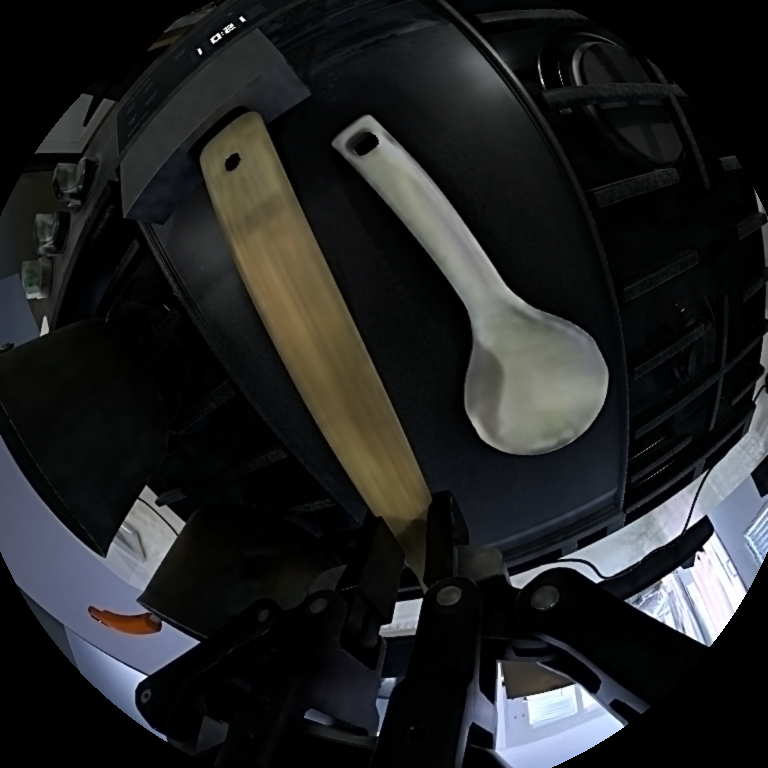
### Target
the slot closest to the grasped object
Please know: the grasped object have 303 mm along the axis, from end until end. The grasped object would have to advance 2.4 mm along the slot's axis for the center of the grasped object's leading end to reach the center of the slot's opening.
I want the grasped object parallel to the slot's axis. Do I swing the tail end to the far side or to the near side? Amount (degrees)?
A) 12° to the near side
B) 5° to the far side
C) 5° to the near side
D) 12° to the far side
C
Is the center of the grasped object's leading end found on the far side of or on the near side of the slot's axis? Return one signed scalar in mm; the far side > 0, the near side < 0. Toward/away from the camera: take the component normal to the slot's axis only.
+0.2
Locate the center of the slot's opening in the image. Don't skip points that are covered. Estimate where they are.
(215, 133)
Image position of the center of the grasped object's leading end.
(226, 133)
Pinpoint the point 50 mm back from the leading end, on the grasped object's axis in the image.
(271, 241)
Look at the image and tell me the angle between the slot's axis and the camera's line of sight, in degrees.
37°
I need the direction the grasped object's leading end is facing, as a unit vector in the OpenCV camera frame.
[-0.43, -0.89, -0.18]
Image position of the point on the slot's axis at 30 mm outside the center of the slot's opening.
(234, 185)
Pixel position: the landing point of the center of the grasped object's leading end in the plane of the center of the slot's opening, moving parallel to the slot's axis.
(225, 129)
